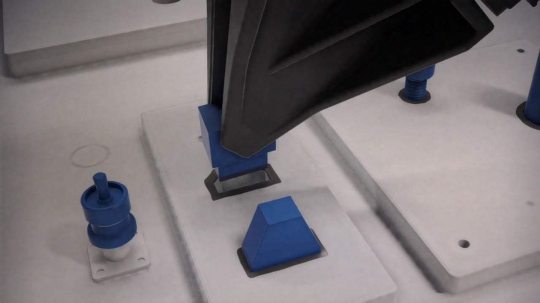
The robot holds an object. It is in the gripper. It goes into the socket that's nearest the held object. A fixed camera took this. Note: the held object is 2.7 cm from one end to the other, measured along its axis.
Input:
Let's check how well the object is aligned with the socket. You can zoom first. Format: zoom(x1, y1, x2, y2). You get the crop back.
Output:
zoom(180, 100, 290, 210)
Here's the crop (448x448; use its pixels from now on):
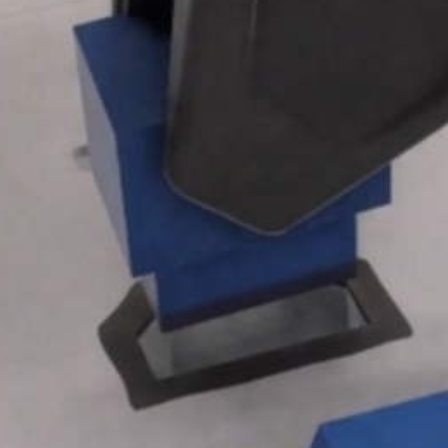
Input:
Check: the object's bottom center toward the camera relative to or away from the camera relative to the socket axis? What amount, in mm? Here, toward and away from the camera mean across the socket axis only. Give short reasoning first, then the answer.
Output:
Bottom at (245, 270), socket at (246, 316)
Gap along the axis ≈ 4.8 mm
Pushed straight in, it lands at (249, 315)
Its miss has a component of 0.5 px away from the camera
Scale that way ≈ 7.65 px/mm
Offset = 0.5 / 7.65 = 0.1 mm
Answer: Away, 0.1 mm
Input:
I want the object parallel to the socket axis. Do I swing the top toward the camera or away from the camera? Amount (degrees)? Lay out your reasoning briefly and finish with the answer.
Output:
Bottom at (245, 270)
10 mm back along its center line: (240, 190)
If it were straight, that would be at (237, 172)
The difference has a component of 15.8 px toward the camera
At about 7.48 px/mm, that's 15.8 / 7.48 = 2.1 mm
Its top leans asin(2.1 / 10) = 12° that way, so its bottom points away from the camera
Answer: Away, 12°
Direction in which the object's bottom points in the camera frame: [0.01, 0.65, 0.76]
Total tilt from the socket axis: 12°
